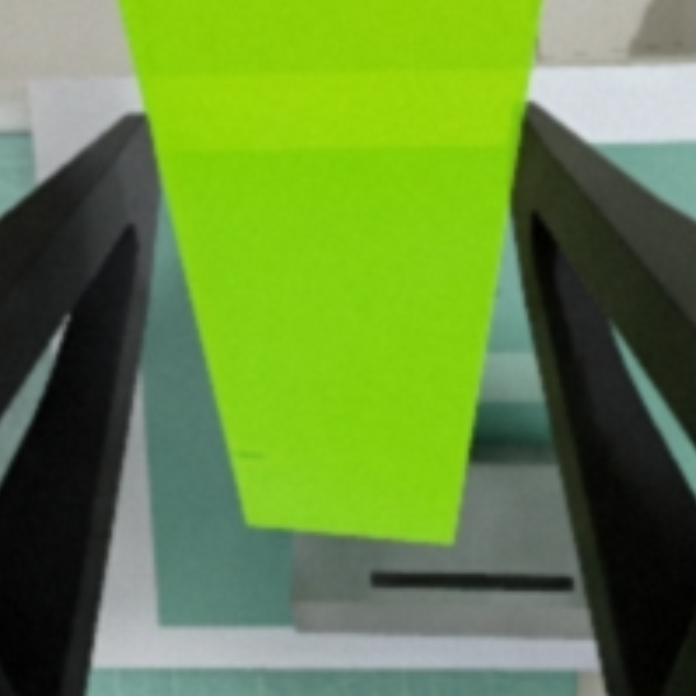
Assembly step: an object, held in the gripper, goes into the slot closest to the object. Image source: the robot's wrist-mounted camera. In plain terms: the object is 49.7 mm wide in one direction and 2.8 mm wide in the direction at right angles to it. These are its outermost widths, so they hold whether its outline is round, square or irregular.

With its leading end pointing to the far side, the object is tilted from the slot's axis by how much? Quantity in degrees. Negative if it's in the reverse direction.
-1
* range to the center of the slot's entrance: 26.3 cm
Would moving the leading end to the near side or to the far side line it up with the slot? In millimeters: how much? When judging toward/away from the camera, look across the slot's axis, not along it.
near side, 0.3 mm
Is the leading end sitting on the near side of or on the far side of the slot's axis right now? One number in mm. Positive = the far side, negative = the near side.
+0.3
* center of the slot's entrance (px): (471, 581)
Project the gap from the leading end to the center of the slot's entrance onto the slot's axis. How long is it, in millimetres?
Can't tell exactly from this far: probably 5 to 32 mm. A closer look would help.
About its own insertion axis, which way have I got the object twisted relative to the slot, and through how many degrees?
Clockwise, through 4 degrees.
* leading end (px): (349, 528)
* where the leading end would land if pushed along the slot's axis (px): (350, 556)
